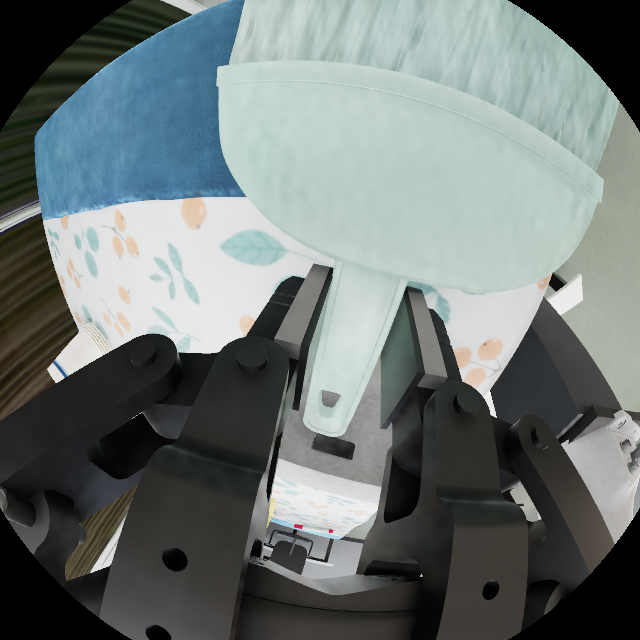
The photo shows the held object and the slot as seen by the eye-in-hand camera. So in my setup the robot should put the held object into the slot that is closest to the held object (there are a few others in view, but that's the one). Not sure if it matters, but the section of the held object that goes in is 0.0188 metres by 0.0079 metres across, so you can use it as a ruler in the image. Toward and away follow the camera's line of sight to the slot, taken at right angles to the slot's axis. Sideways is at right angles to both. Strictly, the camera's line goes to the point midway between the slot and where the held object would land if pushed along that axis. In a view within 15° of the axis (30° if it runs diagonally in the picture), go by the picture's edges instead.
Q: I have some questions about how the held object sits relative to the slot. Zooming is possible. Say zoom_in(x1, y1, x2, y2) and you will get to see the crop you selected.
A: zoom_in(190, 250, 410, 470)
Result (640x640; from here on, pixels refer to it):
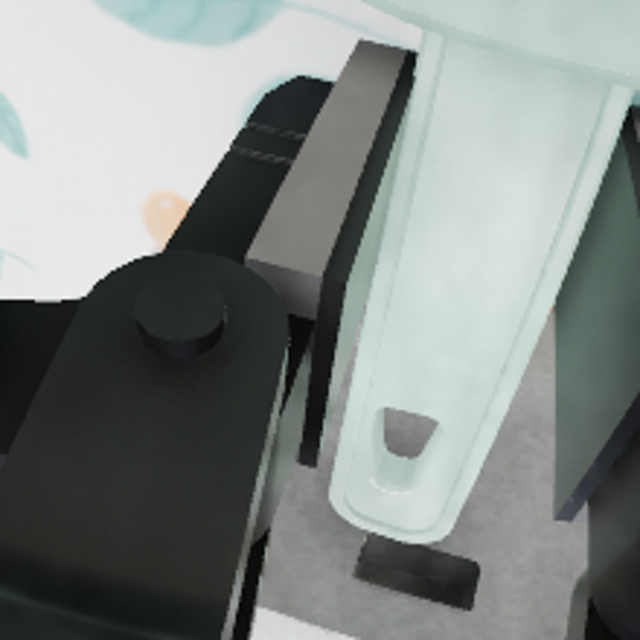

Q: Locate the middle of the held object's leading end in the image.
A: [387, 516]

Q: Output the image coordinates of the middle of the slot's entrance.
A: [418, 570]

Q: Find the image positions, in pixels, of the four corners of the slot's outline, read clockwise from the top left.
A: [367, 529], [482, 562], [471, 611], [351, 577]

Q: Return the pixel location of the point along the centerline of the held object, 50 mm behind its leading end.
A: [480, 265]

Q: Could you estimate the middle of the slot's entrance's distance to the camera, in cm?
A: 13.1 cm

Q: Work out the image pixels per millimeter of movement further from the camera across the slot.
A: 5.1

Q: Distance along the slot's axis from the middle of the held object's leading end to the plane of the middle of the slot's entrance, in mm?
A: 15 mm

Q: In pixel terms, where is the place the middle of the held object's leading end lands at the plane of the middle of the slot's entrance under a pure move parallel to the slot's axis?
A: [371, 558]

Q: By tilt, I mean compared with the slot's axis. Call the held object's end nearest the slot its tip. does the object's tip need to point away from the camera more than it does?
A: yes

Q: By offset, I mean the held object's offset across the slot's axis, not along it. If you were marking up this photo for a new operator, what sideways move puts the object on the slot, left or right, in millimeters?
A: Right, 8 mm

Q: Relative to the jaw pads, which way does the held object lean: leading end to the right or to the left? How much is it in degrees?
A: Left, 2°

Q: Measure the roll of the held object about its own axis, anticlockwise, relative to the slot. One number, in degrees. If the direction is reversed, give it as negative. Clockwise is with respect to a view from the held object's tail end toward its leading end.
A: 0
